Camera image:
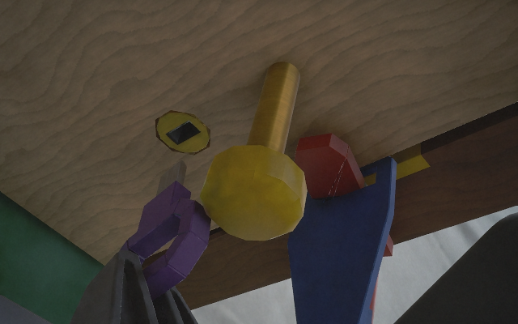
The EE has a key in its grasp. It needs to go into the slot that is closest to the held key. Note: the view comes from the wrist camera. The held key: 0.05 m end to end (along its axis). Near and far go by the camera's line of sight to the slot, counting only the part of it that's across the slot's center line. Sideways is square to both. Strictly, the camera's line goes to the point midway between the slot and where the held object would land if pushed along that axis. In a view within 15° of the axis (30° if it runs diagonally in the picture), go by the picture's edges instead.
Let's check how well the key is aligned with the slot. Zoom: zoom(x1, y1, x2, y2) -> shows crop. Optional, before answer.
zoom(50, 90, 250, 290)
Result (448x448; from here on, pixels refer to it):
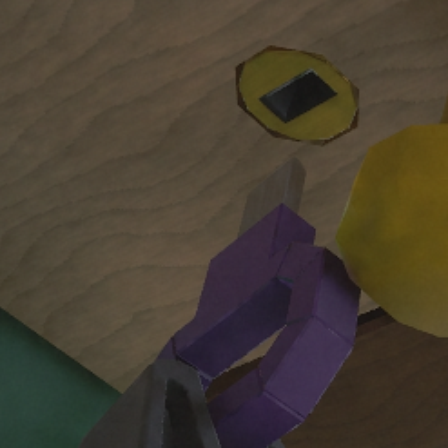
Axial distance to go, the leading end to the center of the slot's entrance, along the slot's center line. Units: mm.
21 mm
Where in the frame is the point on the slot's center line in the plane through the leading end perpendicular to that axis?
(254, 197)
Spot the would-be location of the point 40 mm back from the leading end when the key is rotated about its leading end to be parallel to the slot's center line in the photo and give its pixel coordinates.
(178, 418)
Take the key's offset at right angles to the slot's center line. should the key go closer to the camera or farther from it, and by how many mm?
farther from the camera, 7 mm
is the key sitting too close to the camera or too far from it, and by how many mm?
too close to the camera, 7 mm
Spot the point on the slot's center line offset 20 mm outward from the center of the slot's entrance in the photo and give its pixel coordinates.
(257, 191)
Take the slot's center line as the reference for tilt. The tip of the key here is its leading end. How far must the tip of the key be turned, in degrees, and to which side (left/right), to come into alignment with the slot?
6 degrees, right
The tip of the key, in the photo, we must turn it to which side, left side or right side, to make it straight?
right
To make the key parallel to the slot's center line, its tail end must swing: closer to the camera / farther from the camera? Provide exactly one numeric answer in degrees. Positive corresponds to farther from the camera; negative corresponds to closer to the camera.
13
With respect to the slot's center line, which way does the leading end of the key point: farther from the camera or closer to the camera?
Farther
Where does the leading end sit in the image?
(279, 172)
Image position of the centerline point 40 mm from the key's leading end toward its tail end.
(230, 386)
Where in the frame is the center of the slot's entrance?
(297, 96)
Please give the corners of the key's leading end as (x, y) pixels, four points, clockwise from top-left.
(252, 184), (293, 150), (306, 161), (265, 194)
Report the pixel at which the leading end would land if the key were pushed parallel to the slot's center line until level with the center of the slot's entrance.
(321, 71)
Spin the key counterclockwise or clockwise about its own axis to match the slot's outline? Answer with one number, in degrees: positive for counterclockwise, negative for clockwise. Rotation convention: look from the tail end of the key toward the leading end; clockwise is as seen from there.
-6
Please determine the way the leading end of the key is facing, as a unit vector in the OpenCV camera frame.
[0.02, -0.59, 0.81]
